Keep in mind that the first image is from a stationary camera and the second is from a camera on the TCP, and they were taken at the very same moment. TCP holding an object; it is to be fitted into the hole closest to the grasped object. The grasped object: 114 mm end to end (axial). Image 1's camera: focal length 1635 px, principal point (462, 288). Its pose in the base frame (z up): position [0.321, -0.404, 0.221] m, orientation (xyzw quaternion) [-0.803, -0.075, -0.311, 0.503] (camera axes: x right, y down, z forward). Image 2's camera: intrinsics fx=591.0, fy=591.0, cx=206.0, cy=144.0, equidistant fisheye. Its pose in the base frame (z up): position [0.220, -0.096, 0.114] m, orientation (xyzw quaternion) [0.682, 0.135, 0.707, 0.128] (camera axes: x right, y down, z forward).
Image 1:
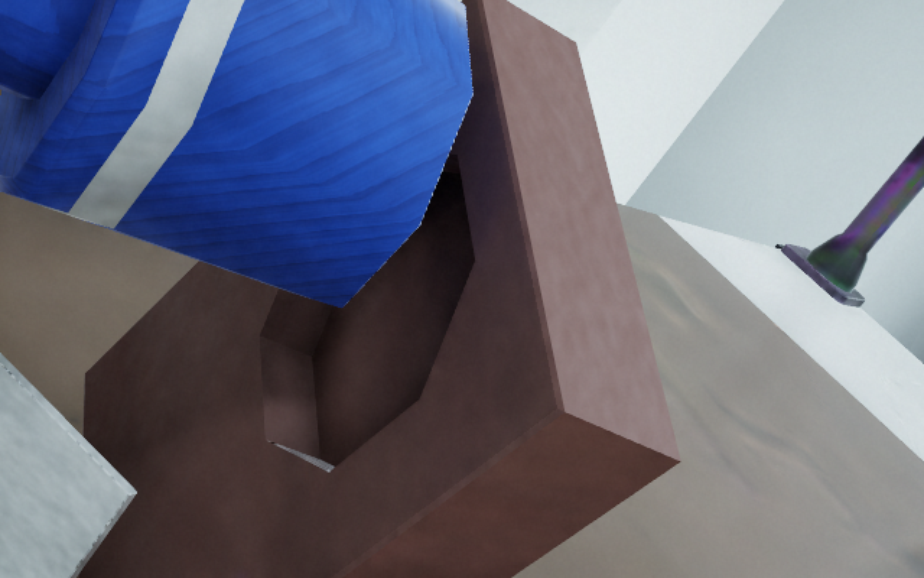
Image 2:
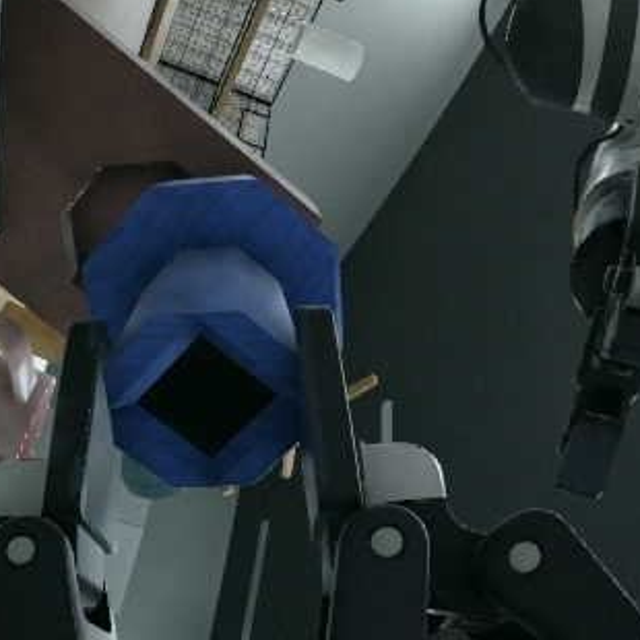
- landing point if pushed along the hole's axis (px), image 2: (217, 250)
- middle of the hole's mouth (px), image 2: (146, 245)
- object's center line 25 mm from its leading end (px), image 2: (216, 277)
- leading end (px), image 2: (217, 260)
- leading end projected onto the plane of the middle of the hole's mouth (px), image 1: (420, 175)
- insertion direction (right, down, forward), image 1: [0.75, 0.35, 0.56]
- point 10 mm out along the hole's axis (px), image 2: (142, 254)
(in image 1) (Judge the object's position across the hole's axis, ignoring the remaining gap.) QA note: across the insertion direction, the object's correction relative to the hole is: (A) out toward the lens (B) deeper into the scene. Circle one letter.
B
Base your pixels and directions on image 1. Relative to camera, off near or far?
Near
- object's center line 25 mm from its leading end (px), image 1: (260, 97)
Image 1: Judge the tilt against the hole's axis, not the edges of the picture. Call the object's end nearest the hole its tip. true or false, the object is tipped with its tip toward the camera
true
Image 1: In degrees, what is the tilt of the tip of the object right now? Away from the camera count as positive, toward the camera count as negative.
-7°
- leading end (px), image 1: (377, 153)
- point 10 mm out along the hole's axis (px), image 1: (316, 282)
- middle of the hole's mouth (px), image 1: (358, 301)
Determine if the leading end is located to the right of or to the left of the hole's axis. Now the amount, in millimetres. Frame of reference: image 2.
right, 26 mm
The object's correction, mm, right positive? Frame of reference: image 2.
-26 mm
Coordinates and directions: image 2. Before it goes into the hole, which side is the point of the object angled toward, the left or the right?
It's angled toward the right.
